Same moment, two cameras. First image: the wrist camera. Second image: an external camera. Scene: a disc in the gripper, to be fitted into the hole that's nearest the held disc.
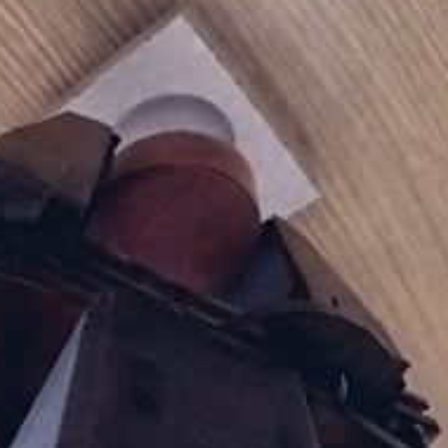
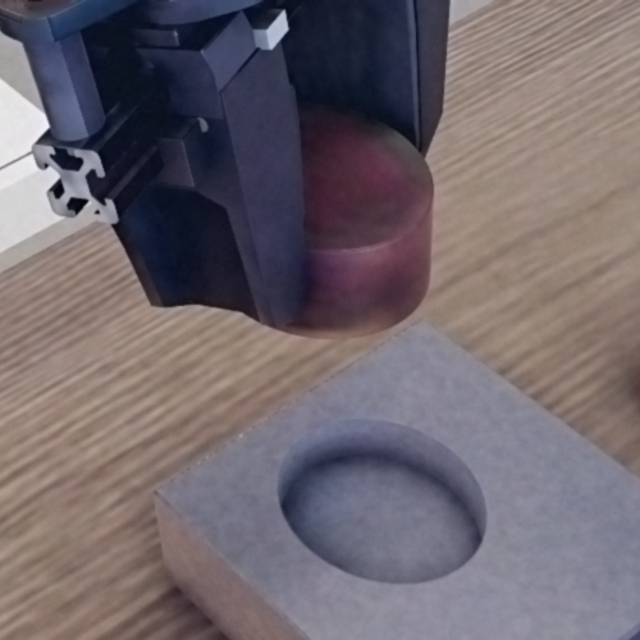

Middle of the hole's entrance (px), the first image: (167, 154)
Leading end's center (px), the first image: (169, 206)
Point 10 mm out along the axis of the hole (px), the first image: (164, 167)
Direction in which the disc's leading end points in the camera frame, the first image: [0.13, -0.51, 0.85]
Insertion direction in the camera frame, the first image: [0.15, -0.50, 0.85]
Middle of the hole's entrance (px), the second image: (380, 497)
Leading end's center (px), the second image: (315, 263)
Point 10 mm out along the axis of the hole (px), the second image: (381, 463)
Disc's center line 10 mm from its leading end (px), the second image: (314, 214)
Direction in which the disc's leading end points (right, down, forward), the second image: [0.07, 0.65, 0.75]
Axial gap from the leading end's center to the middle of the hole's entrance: 55.0 mm
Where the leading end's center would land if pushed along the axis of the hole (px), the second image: (320, 479)
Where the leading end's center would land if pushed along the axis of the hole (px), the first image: (184, 120)
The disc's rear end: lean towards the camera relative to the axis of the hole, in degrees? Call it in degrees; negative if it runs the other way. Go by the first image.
0
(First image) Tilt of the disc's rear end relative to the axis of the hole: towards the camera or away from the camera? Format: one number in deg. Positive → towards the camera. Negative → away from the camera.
0
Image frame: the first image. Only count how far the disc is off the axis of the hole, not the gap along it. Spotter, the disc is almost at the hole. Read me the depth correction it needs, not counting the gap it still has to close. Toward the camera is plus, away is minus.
-11.8 mm
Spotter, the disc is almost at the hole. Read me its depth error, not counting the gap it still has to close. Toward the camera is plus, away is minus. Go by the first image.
+11.8 mm
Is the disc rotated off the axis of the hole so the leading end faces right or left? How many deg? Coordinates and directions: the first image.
1° left
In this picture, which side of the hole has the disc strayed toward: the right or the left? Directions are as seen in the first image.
It has strayed toward the right.
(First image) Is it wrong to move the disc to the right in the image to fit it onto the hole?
Yes
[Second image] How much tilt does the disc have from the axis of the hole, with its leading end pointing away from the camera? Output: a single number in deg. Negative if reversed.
-1
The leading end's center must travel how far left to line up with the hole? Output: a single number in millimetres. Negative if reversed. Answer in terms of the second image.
-11.3
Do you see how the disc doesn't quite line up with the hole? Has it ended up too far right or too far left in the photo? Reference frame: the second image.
It's ended up too far left.
